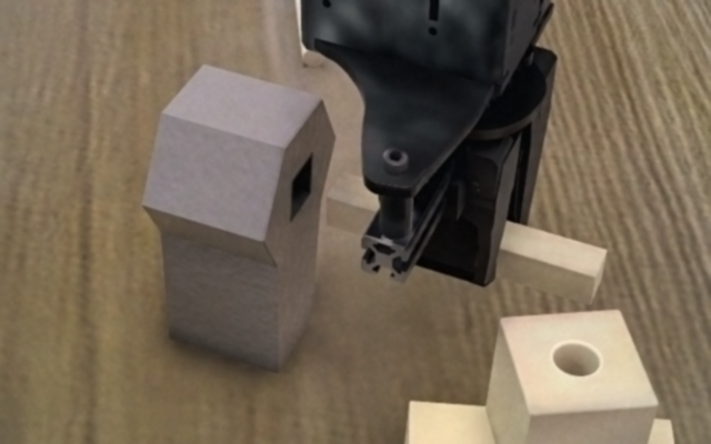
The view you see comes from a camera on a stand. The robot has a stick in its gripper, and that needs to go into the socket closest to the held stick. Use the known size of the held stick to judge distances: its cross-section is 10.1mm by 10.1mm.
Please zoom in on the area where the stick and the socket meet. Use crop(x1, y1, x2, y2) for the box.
crop(280, 110, 430, 260)
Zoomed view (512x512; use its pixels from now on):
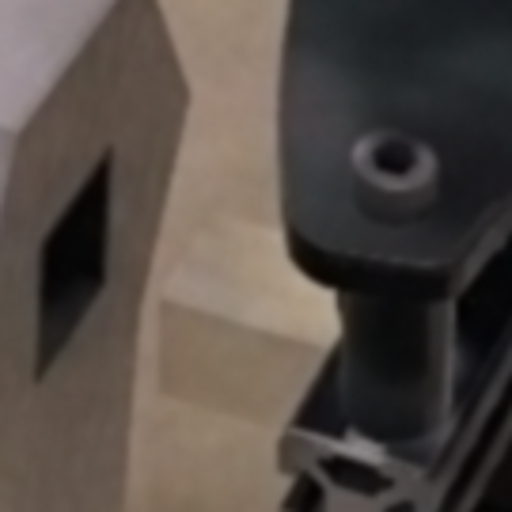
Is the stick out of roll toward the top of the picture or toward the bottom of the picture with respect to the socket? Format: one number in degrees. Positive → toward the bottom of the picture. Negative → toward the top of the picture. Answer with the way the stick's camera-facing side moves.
4
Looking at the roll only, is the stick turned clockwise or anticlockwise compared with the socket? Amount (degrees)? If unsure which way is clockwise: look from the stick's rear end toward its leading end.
4° anticlockwise
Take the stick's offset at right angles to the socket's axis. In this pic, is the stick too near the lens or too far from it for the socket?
Too far
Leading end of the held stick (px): (183, 302)
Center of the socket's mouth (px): (74, 263)
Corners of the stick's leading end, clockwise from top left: (211, 209), (210, 310), (155, 395), (155, 294)
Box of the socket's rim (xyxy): [40, 156, 107, 371]
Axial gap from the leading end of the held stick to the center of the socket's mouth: 0.0080 m
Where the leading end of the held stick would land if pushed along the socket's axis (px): (83, 273)
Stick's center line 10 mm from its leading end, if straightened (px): (310, 339)
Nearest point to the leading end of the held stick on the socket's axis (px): (174, 293)
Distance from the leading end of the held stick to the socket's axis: 0.0030 m
